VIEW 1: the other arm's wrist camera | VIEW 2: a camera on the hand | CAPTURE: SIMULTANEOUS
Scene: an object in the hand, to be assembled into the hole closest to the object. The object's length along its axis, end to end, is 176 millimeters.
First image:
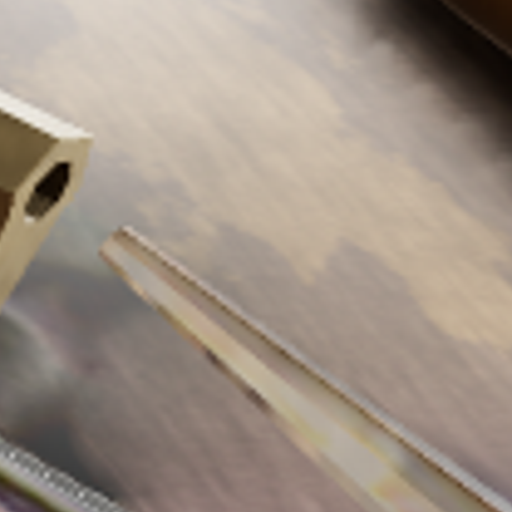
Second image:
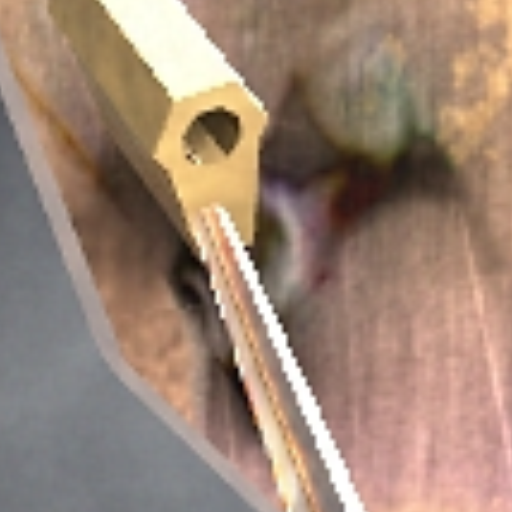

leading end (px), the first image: [115, 242]
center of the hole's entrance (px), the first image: [48, 192]
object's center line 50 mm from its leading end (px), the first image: [373, 458]
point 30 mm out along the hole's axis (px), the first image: [219, 278]
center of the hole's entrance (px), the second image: [212, 137]
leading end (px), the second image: [209, 217]
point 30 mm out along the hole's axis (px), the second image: [297, 249]
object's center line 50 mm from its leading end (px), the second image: [310, 478]
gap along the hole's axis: 16.9 mm
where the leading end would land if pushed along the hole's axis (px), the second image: [163, 154]
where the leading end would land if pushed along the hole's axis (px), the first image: [20, 194]

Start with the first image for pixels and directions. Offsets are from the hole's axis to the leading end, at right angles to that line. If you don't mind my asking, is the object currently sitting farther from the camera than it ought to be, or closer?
closer

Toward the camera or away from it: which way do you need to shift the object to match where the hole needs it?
Away

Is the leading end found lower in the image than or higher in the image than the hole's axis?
lower

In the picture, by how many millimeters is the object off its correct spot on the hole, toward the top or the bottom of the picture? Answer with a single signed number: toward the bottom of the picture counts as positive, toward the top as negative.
+2.2 mm

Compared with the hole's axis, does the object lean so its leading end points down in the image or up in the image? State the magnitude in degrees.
up, 11 degrees

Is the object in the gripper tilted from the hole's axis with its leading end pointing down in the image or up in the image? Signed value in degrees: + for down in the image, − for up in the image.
-11

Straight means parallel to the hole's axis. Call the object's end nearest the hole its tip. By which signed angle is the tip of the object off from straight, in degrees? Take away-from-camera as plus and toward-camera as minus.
+8°

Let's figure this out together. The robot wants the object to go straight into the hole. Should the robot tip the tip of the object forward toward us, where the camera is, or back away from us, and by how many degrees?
Forward toward us, 8 degrees.
